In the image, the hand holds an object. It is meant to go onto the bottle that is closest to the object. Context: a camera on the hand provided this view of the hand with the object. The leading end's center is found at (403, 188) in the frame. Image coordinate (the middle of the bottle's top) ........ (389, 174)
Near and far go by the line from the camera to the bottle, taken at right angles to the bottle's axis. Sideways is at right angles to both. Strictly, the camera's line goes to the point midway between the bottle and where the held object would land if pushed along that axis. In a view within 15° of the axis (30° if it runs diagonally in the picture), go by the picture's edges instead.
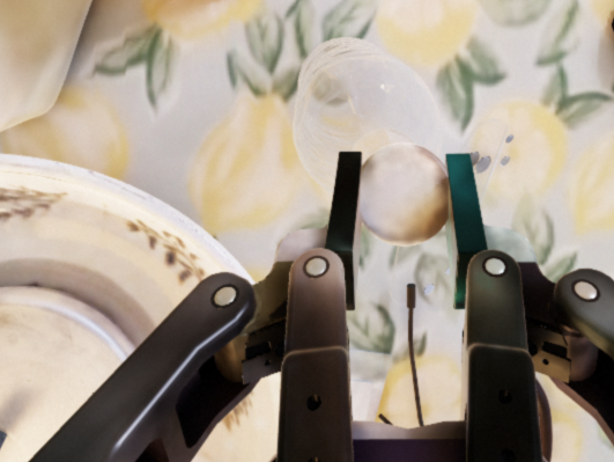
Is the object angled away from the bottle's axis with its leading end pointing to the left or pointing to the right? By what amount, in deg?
Right, 3°
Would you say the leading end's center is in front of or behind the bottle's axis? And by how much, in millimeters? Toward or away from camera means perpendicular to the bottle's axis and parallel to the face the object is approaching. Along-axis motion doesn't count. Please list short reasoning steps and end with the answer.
Leading end at (403, 188), bottle at (389, 174)
Gap along the axis ≈ 5.8 mm
Pushed straight on, it lands at (400, 182)
Its miss has a component of 12.7 px away from the viewer
Scale that way ≈ 3.04 px/mm
Offset = 12.7 / 3.04 = 4.2 mm
Final answer: Behind, 4.2 mm
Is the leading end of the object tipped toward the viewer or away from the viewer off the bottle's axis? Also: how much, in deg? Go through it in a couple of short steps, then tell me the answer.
If it were straight, the object would be seen about 22° from end-on
It's seen about 7° from end-on
Its rear end leans 22 - 7 = 15° toward the viewer, so its leading end points away from the viewer
Final answer: Away, 15°
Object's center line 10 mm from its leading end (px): (404, 193)
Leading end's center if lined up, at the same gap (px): (391, 180)
